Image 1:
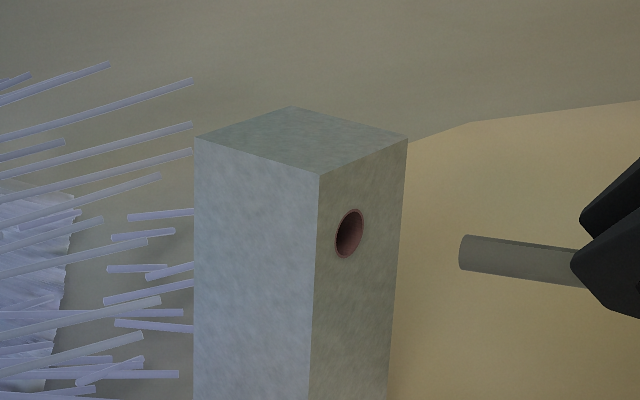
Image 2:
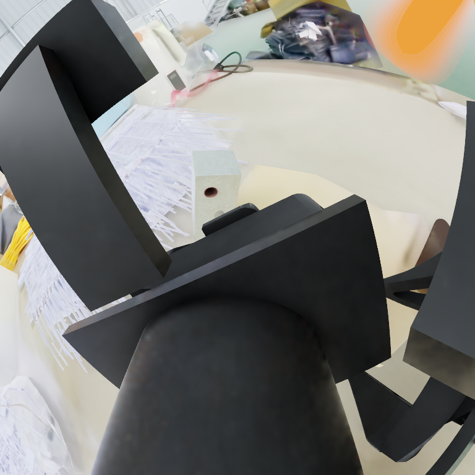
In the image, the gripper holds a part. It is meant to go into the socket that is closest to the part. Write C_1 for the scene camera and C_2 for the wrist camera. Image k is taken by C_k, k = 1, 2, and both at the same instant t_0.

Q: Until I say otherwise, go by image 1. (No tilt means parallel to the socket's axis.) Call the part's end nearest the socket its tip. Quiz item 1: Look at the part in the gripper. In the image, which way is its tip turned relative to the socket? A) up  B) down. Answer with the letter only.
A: B
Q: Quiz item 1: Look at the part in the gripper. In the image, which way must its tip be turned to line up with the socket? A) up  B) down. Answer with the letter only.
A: A
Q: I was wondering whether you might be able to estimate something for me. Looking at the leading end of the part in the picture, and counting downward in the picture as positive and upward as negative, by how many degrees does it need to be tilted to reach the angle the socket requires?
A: -9°
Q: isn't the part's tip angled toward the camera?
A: yes
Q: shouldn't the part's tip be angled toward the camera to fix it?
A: no
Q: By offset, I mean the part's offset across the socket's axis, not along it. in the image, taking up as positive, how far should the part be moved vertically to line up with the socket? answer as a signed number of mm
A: -4.1 mm
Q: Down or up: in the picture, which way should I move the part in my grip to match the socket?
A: down
